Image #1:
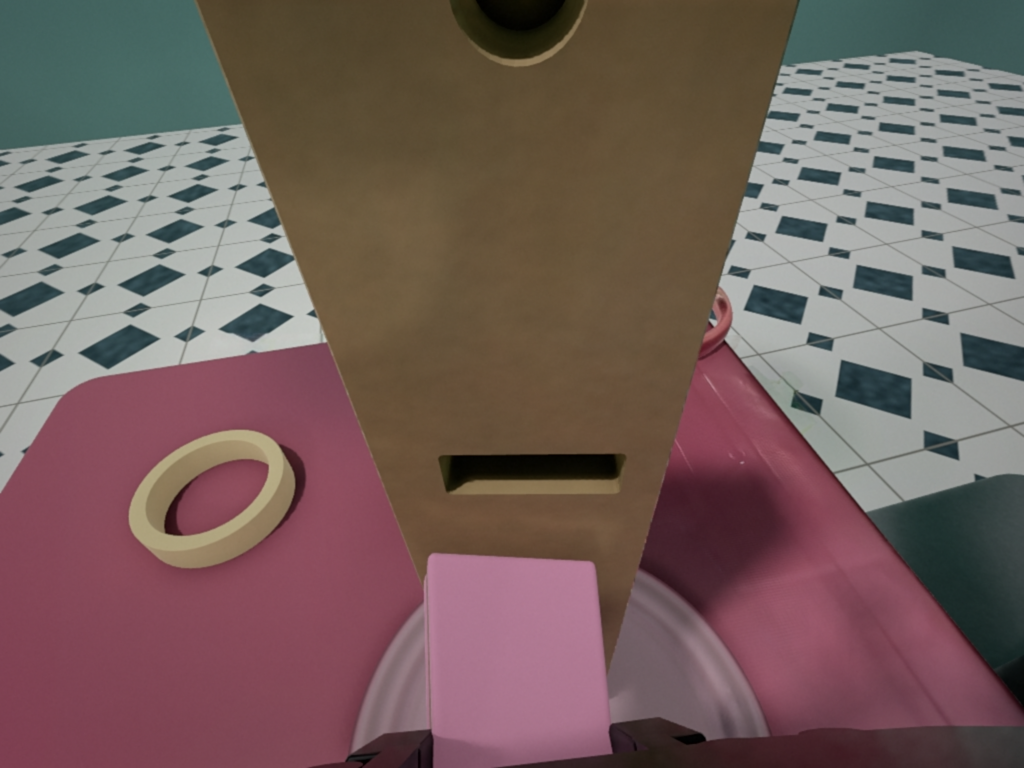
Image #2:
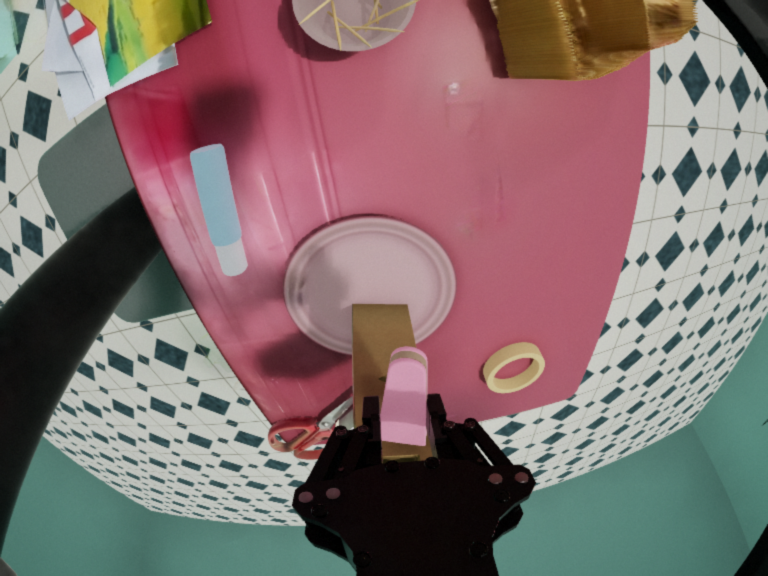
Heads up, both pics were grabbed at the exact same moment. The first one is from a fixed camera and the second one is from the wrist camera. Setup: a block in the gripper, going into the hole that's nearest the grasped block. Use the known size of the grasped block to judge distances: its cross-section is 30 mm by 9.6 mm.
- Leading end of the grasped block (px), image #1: (509, 568)
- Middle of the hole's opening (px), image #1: (532, 475)
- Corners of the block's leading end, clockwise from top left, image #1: (429, 549), (595, 559), (580, 584), (424, 576)
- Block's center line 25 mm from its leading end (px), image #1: (516, 730)
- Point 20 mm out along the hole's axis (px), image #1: (532, 585)
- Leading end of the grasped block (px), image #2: (401, 436)
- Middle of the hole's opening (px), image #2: (394, 464)
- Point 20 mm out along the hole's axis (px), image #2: (398, 450)
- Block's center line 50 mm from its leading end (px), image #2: (406, 393)
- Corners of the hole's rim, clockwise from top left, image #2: (368, 456), (419, 454), (422, 471), (369, 473)
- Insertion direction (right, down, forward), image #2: [-0.08, 0.80, 0.59]
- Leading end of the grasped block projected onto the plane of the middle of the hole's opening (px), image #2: (399, 444)
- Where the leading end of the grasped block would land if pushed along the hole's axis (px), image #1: (511, 516)
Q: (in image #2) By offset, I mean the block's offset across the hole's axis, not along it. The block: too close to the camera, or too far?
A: Too far
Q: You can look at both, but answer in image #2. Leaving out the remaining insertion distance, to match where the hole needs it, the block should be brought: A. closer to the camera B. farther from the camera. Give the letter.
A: A
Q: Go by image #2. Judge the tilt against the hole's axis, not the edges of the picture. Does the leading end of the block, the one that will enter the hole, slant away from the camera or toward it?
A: away
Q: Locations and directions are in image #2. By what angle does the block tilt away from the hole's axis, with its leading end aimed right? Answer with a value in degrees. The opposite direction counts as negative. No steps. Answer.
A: 3
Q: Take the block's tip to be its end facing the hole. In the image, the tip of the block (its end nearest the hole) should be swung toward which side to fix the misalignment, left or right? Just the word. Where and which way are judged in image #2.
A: left
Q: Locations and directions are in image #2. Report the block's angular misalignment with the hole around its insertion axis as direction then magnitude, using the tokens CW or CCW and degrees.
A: CW 14
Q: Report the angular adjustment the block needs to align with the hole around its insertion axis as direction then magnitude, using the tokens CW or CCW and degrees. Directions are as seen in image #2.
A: CCW 14
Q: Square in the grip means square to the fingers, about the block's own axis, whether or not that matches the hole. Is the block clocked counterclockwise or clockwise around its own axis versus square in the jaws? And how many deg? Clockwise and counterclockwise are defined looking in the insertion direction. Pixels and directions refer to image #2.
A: Clockwise, 12°
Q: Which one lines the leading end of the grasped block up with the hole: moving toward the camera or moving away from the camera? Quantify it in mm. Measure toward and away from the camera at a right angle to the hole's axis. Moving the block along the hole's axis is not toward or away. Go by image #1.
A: Toward, 14.1 mm
